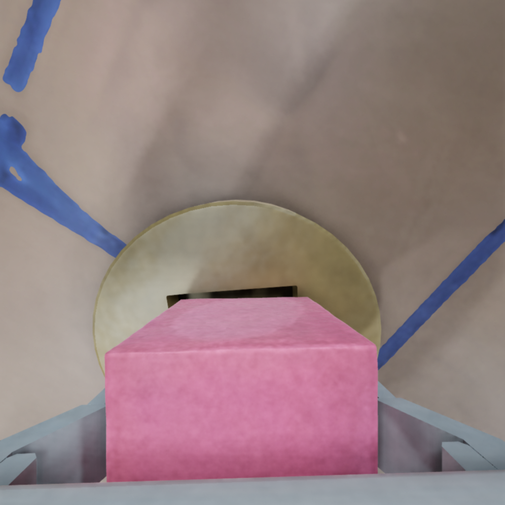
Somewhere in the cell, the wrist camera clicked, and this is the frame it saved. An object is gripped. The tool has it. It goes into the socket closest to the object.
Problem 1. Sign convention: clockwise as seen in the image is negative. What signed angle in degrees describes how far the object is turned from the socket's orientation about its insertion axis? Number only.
-4

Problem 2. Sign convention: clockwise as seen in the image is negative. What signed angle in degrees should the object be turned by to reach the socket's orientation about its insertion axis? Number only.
4

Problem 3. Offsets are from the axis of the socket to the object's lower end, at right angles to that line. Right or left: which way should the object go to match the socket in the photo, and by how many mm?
Left, 4.2 mm

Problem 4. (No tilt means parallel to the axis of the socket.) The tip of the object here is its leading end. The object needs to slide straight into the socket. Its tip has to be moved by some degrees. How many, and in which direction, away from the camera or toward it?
15 degrees, toward the camera.

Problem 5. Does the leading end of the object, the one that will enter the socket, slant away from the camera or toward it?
away

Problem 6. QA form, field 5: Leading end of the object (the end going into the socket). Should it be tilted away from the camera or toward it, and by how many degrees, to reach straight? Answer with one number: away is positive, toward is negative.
-15°
